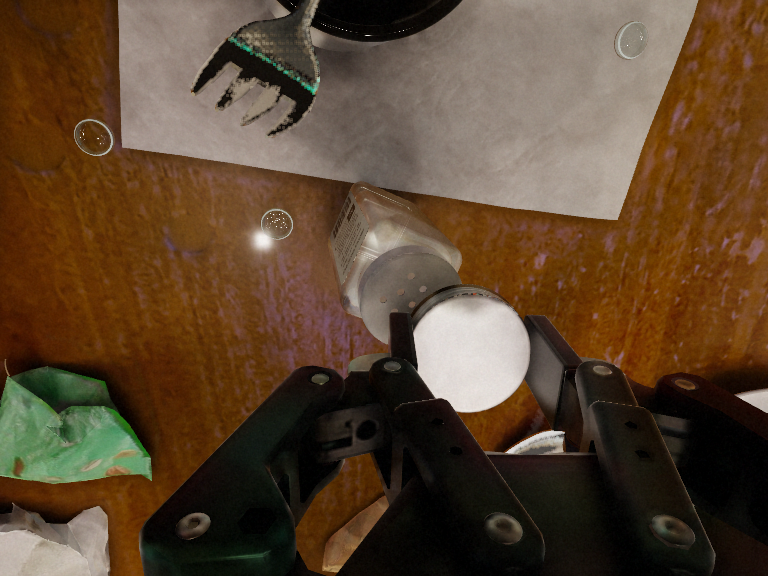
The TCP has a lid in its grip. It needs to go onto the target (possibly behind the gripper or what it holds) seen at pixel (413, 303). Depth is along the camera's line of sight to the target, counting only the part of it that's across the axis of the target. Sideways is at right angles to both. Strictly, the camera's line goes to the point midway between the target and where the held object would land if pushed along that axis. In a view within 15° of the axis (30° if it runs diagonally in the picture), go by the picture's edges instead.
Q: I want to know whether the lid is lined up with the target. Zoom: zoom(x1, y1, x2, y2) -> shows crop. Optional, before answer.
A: zoom(330, 170, 580, 420)
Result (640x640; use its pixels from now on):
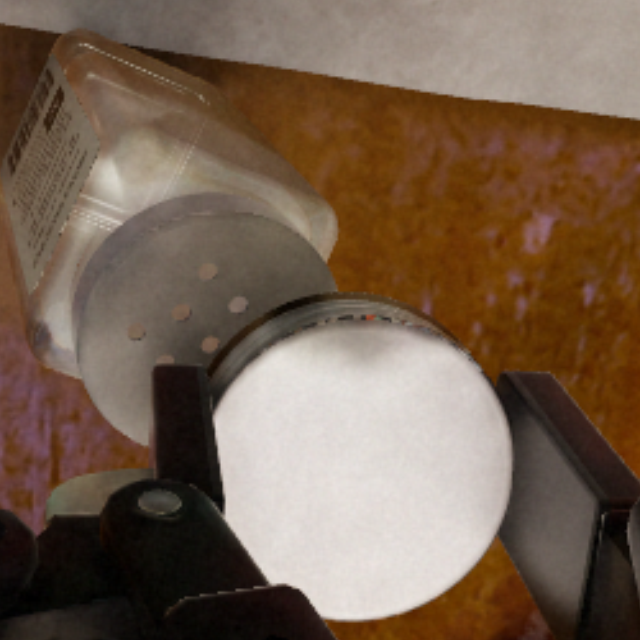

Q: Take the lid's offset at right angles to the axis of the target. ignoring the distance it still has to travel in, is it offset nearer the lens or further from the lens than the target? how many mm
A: further from the lens, 14.8 mm

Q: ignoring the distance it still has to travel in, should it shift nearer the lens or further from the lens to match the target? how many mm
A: nearer the lens, 14.8 mm

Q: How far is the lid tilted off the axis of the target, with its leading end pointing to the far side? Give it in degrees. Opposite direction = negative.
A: 17

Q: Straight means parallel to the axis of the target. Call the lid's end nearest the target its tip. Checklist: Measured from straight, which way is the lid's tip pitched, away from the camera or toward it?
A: The tip is pitched 17° away from the camera.

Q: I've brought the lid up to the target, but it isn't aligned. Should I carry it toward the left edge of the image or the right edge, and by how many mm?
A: The left edge, 8.2 mm

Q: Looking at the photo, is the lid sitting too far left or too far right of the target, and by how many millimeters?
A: Too far right, 8.2 mm
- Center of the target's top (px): (213, 341)
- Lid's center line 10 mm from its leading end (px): (353, 466)
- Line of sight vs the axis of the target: 29°
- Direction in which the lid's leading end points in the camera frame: [-0.02, -0.17, 0.99]
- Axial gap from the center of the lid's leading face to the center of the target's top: 17.6 mm
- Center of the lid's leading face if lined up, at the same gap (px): (242, 396)
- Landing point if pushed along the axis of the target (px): (303, 387)
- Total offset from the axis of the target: 16.9 mm
